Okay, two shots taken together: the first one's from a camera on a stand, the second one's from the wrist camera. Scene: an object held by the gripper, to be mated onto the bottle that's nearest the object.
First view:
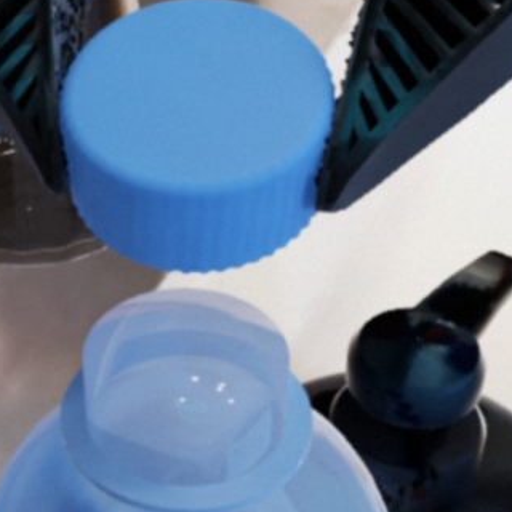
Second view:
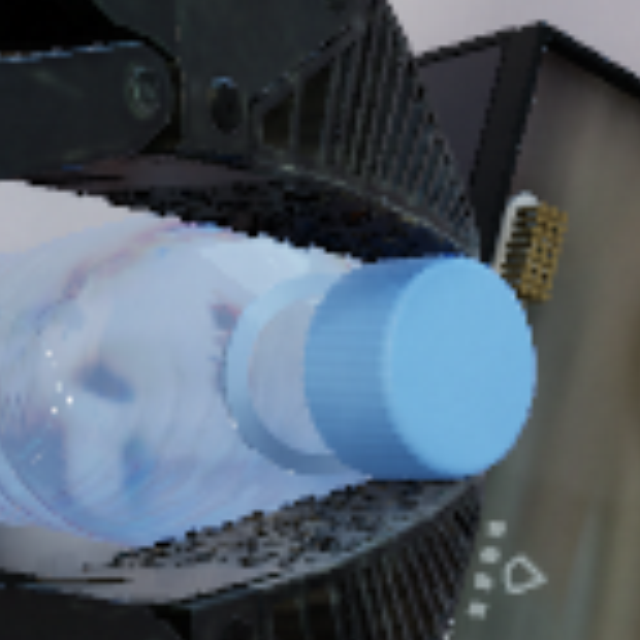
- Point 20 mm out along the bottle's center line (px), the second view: (437, 369)
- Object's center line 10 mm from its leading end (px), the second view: (444, 367)

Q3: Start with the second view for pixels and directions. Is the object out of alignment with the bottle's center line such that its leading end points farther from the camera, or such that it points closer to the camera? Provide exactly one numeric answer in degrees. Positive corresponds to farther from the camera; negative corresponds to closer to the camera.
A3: -15

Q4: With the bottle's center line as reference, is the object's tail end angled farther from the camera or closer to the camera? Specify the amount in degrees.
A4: Farther, 15°
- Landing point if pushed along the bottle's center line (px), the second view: (307, 373)

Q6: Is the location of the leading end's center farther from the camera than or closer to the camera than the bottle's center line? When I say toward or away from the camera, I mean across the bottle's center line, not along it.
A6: Closer

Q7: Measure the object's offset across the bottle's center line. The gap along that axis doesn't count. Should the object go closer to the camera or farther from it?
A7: Farther
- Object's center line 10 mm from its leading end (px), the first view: (195, 112)
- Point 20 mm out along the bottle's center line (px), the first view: (185, 225)
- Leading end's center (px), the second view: (388, 369)
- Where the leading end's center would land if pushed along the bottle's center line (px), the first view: (195, 307)

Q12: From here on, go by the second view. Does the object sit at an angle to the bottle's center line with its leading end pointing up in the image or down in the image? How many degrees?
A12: 0°
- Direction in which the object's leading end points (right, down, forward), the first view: [0.14, 0.58, 0.80]
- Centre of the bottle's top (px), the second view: (361, 373)
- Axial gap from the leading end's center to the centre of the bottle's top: 21.6 mm
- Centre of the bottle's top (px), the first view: (185, 354)
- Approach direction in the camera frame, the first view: [0.09, 0.76, 0.64]
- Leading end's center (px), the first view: (197, 169)
